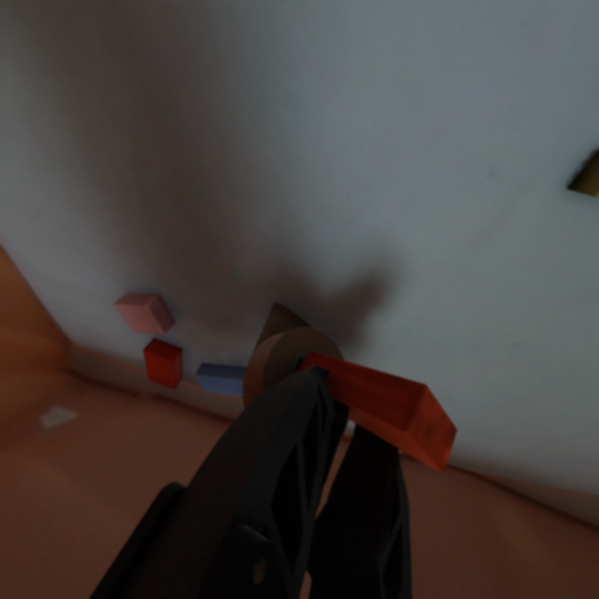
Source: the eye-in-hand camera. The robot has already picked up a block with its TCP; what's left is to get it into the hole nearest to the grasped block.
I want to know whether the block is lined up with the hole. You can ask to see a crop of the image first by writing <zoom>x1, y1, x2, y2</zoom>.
<zoom>290, 260, 520, 490</zoom>
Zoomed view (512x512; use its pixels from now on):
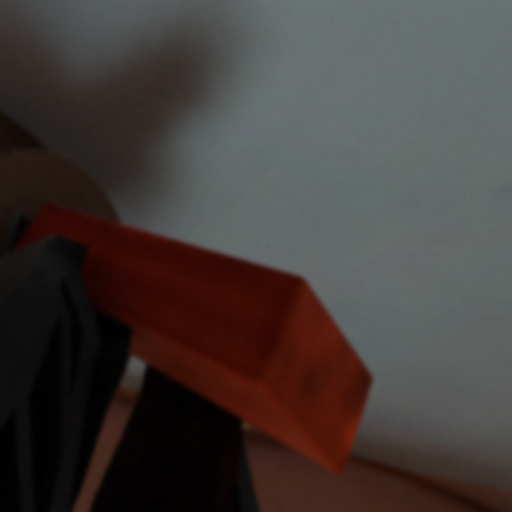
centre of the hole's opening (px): (55, 277)
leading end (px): (61, 264)
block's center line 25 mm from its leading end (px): (140, 299)
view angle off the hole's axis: 45°
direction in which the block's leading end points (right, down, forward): [-0.54, 0.02, 0.84]
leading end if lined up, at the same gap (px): (66, 276)
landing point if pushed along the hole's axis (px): (50, 265)
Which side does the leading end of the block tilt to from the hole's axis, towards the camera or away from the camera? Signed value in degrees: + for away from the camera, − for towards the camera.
+8
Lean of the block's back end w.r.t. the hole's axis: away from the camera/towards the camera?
towards
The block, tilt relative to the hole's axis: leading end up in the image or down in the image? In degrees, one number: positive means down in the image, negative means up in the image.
-19
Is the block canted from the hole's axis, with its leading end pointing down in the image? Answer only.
no
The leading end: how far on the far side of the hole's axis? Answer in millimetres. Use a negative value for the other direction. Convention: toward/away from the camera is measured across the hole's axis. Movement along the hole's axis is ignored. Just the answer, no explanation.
-1.1
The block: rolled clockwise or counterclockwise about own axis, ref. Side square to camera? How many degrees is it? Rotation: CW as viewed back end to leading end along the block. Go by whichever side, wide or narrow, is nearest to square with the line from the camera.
17° clockwise
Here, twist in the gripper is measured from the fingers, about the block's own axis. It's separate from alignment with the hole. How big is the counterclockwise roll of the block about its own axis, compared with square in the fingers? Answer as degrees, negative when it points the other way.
+2
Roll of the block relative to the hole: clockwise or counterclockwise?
clockwise
